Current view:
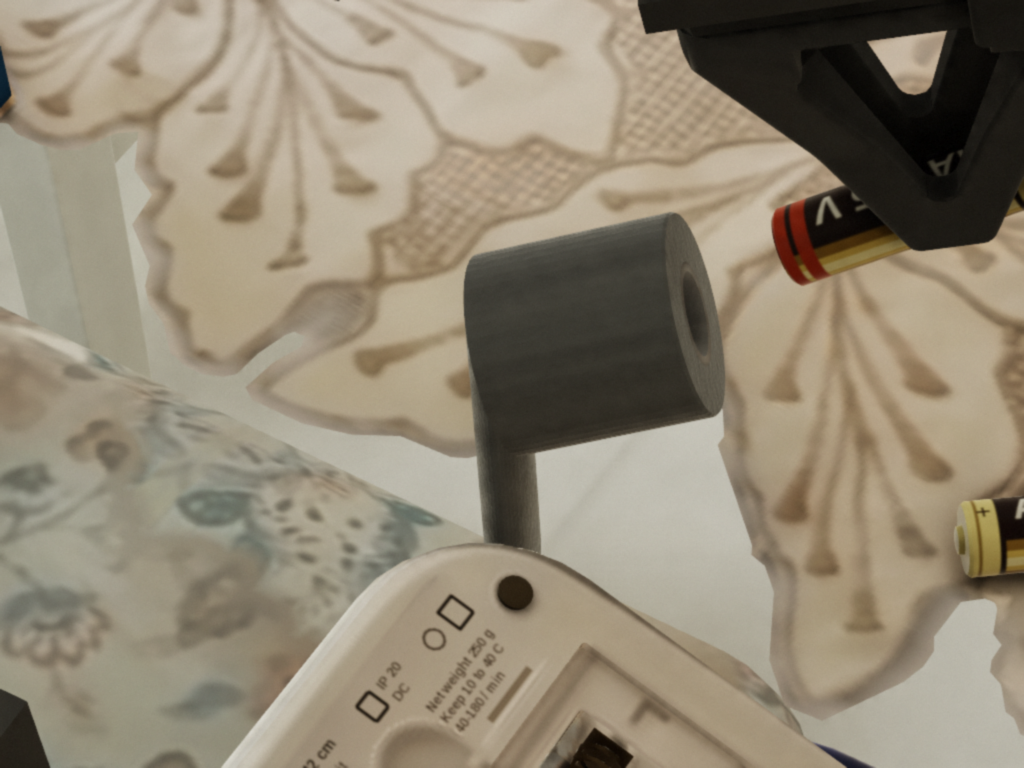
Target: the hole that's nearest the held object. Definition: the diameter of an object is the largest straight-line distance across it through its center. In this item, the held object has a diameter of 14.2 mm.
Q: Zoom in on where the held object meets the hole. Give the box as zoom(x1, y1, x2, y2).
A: zoom(570, 100, 980, 510)
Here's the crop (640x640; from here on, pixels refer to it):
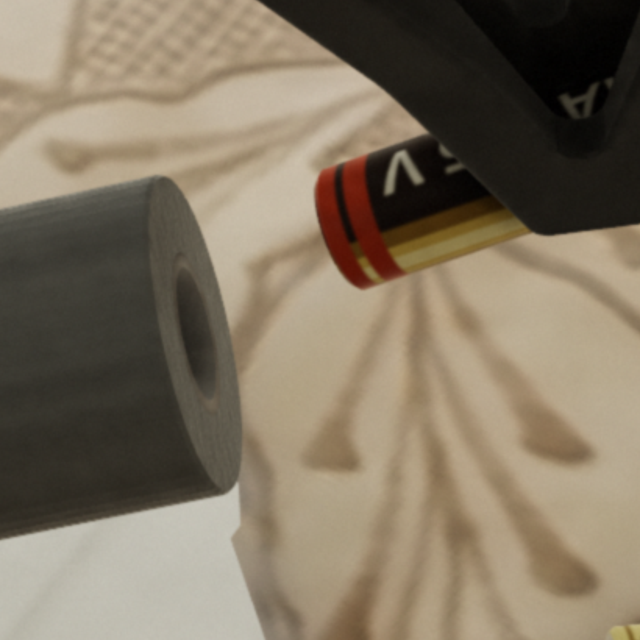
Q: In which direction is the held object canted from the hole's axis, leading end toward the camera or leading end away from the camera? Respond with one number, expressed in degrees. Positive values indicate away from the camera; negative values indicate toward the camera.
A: +6.6
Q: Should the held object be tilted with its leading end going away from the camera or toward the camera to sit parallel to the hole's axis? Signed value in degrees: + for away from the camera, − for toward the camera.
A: -6.6
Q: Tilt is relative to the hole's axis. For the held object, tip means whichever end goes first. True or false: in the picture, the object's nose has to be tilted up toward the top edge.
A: True
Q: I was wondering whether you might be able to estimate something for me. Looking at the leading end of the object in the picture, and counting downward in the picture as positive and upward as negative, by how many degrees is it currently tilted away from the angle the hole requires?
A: +6.7°
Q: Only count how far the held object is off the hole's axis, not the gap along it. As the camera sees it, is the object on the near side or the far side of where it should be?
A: the near side
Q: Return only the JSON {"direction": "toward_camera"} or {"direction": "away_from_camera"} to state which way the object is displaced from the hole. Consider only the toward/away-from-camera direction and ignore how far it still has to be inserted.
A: {"direction": "toward_camera"}
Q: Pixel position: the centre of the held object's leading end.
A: [337, 231]
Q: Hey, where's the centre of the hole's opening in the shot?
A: [196, 333]
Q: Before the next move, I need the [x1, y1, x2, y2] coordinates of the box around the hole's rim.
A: [176, 267, 215, 399]
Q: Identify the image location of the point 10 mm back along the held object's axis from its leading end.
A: [420, 203]
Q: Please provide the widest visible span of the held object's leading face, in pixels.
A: 128
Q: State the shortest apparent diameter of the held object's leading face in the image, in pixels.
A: 37
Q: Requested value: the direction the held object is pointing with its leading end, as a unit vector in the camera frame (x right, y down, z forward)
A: [-0.88, 0.30, 0.37]
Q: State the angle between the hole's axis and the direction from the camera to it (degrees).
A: 77.8
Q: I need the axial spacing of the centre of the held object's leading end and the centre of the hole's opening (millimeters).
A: 19.4
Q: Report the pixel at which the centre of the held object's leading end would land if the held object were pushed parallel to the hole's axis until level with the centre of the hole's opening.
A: [169, 267]
